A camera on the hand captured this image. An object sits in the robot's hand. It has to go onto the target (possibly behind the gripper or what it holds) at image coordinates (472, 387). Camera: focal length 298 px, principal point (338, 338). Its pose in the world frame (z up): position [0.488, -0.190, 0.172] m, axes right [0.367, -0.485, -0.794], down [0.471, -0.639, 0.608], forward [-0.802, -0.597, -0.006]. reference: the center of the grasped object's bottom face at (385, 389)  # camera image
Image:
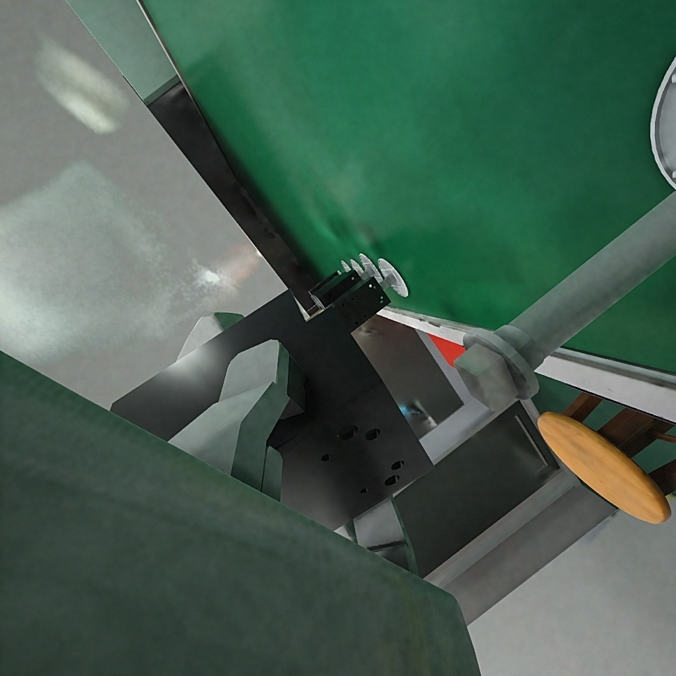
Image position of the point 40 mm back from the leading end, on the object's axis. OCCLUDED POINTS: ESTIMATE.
(297, 445)

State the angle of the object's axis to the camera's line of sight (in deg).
89 degrees

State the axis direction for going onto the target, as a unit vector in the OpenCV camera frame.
[0.79, -0.61, 0.01]

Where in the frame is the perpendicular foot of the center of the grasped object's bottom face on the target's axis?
(417, 429)

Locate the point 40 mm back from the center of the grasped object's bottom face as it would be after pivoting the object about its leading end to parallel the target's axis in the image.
(301, 453)

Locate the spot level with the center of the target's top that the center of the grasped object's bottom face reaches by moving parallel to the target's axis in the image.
(434, 352)

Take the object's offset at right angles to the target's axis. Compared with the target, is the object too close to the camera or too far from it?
Too far

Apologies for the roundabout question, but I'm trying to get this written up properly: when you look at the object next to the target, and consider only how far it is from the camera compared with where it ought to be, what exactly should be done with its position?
Move it closer to the camera

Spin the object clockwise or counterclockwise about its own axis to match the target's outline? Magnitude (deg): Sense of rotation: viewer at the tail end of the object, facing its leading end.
Counterclockwise, 12 degrees

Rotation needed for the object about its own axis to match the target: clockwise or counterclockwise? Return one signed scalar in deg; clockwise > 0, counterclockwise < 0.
-12

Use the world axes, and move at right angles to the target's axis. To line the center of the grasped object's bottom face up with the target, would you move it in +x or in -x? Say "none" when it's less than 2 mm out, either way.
+x

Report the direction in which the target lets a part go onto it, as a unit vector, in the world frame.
[0.00, 0.00, -1.00]

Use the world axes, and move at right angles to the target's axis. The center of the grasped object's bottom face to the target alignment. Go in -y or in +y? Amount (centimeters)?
-y, 0.35 cm

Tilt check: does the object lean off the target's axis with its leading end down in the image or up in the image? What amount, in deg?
Down, 5 degrees

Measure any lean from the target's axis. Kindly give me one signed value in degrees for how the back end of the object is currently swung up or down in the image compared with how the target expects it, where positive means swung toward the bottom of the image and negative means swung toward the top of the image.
-5°

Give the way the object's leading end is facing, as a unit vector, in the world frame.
[0.07, -0.05, -1.00]

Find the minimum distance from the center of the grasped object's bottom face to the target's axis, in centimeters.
1.93 cm
